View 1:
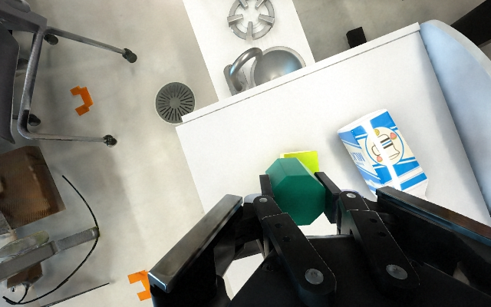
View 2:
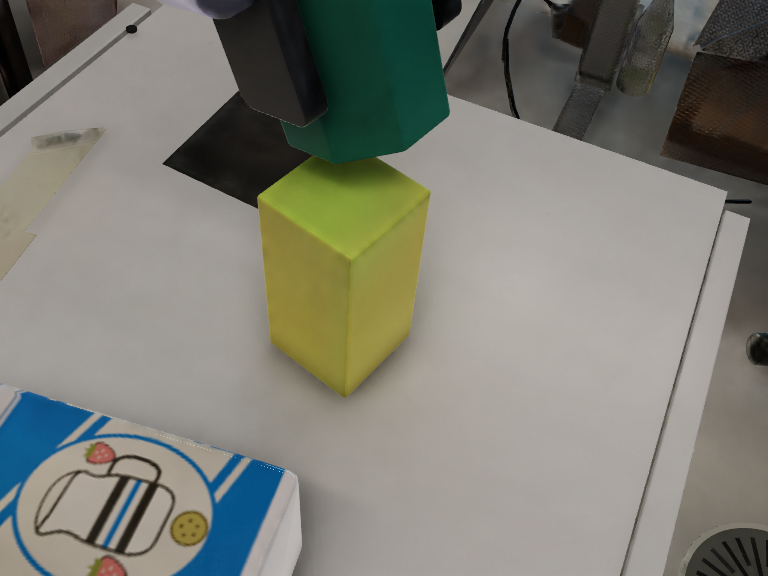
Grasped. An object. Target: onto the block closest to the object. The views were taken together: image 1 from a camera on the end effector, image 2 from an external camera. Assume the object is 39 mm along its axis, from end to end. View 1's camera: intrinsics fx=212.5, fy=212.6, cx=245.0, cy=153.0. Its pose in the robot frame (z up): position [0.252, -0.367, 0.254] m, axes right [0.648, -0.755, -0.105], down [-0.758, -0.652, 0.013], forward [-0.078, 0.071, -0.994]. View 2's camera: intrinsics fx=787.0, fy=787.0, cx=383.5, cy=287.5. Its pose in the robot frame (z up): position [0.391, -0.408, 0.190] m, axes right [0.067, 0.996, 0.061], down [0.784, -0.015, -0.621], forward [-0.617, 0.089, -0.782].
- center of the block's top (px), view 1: (302, 168)
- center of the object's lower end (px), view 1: (287, 178)
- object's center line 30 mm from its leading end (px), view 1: (295, 195)
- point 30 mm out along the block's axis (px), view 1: (308, 172)
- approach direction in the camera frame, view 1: [0.10, -0.01, 0.99]
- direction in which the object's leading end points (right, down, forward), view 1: [-0.01, -0.27, 0.96]
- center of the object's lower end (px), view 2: (367, 113)
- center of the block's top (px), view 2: (345, 192)
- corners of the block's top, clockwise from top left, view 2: (254, 195), (340, 132), (434, 189), (351, 260)
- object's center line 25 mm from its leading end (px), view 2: (342, 14)
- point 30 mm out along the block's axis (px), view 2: (348, 86)
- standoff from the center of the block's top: 1.1 cm
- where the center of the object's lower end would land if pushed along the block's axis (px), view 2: (365, 148)
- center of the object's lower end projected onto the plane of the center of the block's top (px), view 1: (286, 177)
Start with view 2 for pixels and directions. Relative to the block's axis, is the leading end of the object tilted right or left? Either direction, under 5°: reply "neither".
right
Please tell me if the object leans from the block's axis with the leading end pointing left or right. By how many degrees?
right, 15°
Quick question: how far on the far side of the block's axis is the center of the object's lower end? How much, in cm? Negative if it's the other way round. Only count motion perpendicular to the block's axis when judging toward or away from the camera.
1.5
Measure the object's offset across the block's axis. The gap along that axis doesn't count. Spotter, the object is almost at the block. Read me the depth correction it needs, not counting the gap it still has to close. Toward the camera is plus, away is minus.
+15 mm
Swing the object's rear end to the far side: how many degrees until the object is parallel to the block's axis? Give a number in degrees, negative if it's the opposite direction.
-6
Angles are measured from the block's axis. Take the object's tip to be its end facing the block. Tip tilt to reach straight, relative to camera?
6° away from the camera.
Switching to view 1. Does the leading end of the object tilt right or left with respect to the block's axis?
left
